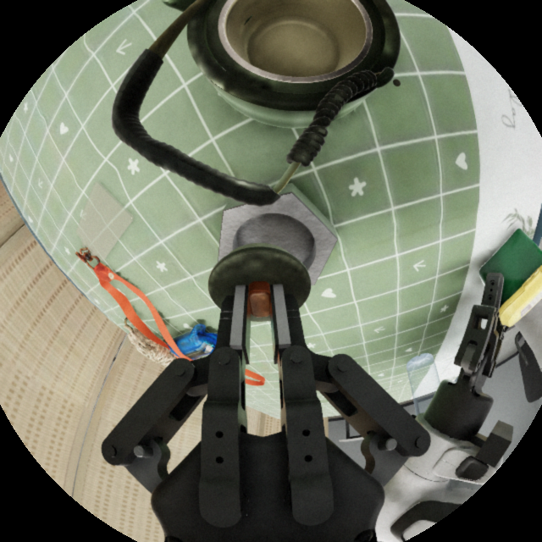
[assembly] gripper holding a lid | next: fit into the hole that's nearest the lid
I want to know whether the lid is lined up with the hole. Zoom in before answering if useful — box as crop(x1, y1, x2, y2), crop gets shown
crop(170, 130, 380, 340)
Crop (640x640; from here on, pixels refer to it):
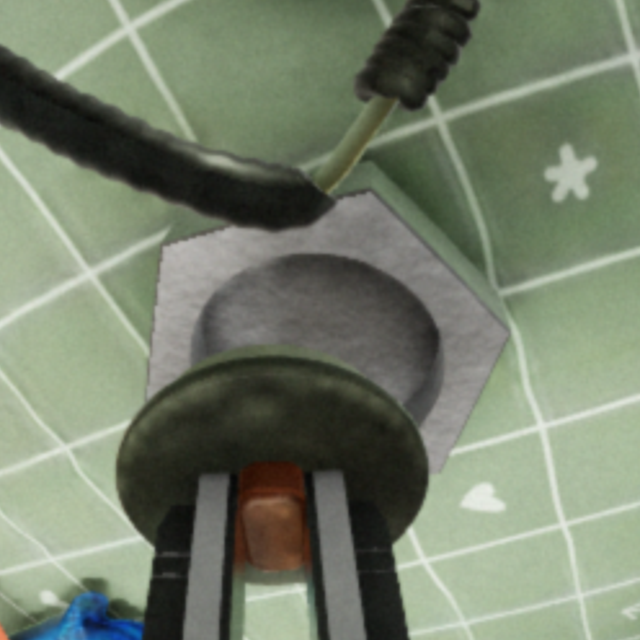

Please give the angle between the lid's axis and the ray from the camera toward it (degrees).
43 degrees

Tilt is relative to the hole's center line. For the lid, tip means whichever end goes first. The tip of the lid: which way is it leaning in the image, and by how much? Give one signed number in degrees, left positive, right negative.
7°

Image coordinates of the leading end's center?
(271, 444)

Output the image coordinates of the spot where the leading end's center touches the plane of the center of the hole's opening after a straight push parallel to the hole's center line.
(286, 366)

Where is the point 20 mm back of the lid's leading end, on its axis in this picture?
(272, 521)

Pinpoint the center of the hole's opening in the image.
(315, 370)

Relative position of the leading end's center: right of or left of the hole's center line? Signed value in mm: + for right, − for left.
-7

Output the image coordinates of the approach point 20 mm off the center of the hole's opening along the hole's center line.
(309, 426)

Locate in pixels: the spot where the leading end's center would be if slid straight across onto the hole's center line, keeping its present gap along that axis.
(306, 449)
